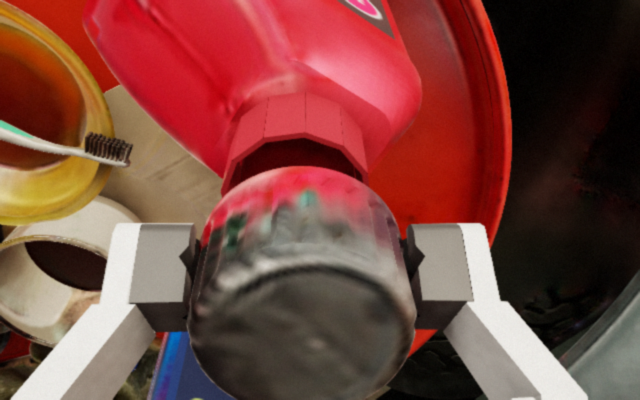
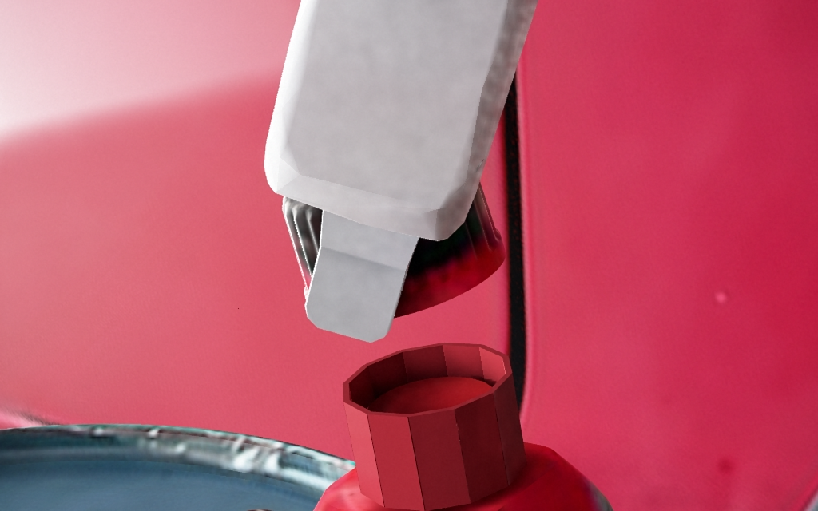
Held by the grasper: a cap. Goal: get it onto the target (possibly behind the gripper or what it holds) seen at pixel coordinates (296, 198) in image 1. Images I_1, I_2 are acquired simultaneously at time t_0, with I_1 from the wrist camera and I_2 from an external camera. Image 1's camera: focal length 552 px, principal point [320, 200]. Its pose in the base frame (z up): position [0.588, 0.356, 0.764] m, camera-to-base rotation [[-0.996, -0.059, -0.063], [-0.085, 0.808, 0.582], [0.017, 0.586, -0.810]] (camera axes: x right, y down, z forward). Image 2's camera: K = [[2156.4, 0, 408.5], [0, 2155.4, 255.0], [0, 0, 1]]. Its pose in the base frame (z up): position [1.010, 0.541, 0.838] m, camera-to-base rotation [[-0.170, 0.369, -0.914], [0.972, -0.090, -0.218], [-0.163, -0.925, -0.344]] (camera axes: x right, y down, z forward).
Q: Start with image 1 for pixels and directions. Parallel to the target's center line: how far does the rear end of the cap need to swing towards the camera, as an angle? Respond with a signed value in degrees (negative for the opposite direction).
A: -7
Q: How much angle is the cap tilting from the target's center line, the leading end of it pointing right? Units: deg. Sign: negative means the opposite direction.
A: -1
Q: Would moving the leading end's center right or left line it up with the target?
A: left
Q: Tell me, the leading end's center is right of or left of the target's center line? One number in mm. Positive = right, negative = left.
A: 1.5
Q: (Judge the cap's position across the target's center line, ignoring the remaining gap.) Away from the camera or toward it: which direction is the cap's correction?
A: Away from the camera.
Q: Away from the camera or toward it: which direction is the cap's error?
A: Toward the camera.
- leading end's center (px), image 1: [301, 257]
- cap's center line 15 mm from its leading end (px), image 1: [302, 300]
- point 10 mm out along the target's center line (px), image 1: [296, 222]
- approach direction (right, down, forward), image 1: [-0.02, -0.59, 0.81]
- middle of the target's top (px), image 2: [426, 378]
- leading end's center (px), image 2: [407, 279]
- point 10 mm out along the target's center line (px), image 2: [419, 337]
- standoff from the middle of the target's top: 23.1 mm
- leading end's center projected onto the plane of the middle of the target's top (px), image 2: [424, 375]
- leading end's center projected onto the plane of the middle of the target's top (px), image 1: [302, 196]
